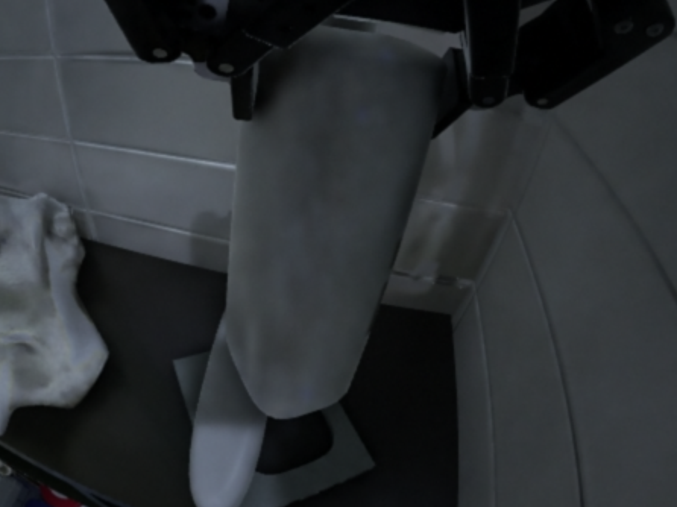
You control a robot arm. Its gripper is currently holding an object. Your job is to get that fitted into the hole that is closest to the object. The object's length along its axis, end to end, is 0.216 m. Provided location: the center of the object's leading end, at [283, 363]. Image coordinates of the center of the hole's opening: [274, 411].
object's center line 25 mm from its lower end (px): [288, 335]
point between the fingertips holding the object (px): [334, 113]
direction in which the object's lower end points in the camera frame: [-0.09, 0.88, 0.46]
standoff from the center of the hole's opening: 35.6 mm
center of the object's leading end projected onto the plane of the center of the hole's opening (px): [279, 390]
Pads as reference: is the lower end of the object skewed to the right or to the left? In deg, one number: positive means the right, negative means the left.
-1.1
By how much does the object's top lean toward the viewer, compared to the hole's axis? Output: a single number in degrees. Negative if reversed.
-8.8
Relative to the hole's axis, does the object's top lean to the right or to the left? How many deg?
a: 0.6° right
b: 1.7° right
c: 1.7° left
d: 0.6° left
b
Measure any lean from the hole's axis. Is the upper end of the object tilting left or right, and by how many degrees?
Right, 1.7 degrees
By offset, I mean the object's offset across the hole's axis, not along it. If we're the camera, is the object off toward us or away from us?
away from us
